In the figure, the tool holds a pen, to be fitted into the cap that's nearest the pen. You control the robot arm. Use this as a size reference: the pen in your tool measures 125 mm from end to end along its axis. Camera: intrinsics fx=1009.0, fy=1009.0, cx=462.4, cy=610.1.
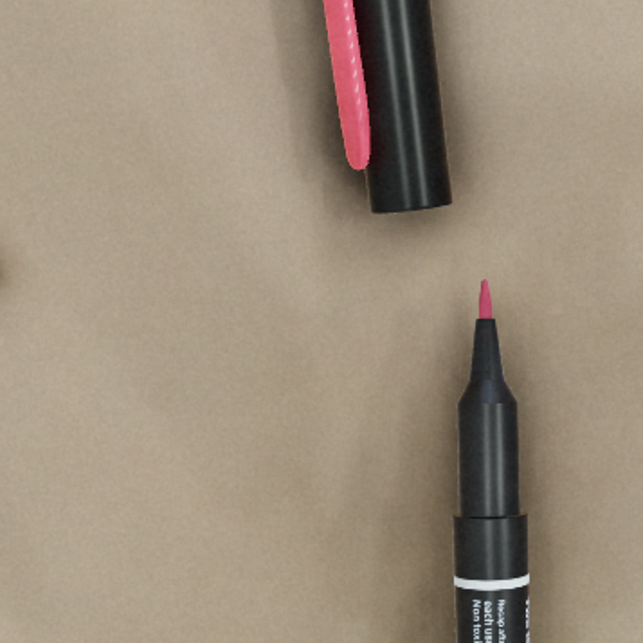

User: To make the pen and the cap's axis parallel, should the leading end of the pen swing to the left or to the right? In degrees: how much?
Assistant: left, 5°
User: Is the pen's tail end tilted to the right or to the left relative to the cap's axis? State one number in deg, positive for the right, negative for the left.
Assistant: -5
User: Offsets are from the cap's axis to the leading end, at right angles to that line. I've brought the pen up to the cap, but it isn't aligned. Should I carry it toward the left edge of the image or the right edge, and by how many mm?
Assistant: The left edge, 8.6 mm
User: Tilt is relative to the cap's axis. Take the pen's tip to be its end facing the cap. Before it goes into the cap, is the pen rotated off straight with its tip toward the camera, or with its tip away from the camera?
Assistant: It's rotated with its tip away from the camera.
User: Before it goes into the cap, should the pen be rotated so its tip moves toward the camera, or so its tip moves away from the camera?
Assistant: It should be rotated so its tip moves toward the camera.
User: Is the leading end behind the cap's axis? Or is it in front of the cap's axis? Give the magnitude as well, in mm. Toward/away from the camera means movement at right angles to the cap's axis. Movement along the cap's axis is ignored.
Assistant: Unclear from this view: somewhere between 10.0 mm in front and 5.0 mm behind. I'd look again from closer, or from another side.
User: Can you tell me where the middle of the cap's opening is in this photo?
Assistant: (411, 208)
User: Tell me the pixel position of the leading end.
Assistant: (484, 279)
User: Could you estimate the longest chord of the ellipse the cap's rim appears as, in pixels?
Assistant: 67 px
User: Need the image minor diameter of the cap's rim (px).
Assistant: 4 px
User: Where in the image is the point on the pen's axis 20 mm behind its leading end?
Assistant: (488, 430)
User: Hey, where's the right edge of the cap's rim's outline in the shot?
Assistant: (446, 204)
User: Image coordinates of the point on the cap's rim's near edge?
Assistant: (410, 210)
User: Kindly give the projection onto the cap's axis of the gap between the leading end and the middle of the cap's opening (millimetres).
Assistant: 9.9 mm
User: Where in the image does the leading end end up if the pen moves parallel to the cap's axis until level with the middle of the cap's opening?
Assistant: (477, 200)
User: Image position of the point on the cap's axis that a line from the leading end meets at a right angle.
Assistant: (421, 287)
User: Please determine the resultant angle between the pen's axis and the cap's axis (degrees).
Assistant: 13°
